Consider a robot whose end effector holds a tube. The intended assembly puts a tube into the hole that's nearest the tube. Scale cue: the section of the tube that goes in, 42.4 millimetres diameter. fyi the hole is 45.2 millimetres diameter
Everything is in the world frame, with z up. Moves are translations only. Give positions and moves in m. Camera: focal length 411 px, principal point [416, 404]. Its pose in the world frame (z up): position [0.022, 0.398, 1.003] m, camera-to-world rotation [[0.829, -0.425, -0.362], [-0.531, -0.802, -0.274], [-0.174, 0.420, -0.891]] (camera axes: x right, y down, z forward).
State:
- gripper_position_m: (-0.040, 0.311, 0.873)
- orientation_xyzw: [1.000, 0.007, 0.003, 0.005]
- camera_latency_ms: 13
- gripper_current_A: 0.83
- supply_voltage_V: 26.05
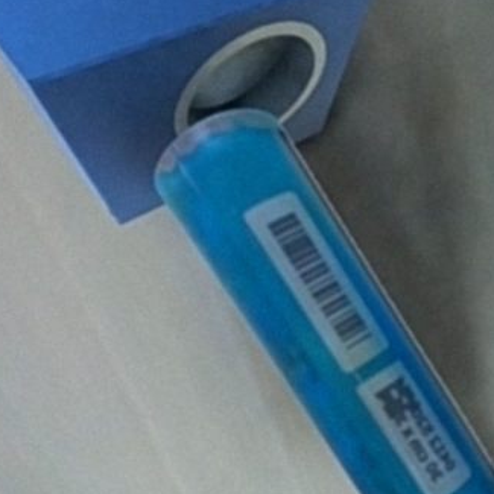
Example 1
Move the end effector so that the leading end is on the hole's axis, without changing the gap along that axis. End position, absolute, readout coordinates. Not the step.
(-0.024, 0.311, 0.861)
